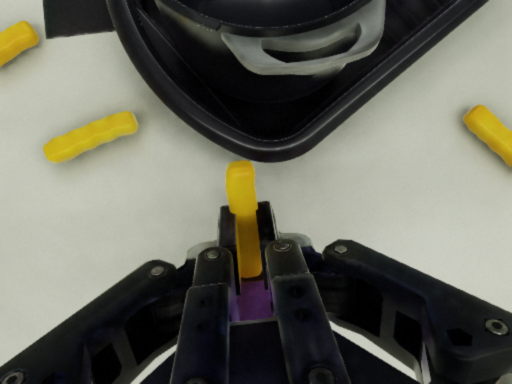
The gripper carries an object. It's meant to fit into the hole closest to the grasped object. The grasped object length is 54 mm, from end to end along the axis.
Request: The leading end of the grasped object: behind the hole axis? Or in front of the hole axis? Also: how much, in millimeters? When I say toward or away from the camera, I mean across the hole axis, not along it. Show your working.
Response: Leading end at (249, 272), hole at (253, 271)
Gap along the axis ≈ 2.8 mm
Pushed straight in, it lands at (250, 277)
Its miss has a component of 5.6 px toward the viewer
Scale that way ≈ 1.29 px/mm
Offset = 5.6 / 1.29 = 4.3 mm
Answer: In front, 4.3 mm
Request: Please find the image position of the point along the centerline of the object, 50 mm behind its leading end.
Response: (239, 172)
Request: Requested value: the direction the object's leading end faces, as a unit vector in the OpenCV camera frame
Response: [0.07, 0.91, 0.42]
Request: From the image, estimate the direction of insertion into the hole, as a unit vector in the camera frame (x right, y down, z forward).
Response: [0.07, 0.91, 0.42]
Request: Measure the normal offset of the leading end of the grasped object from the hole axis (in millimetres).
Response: 4.7 mm
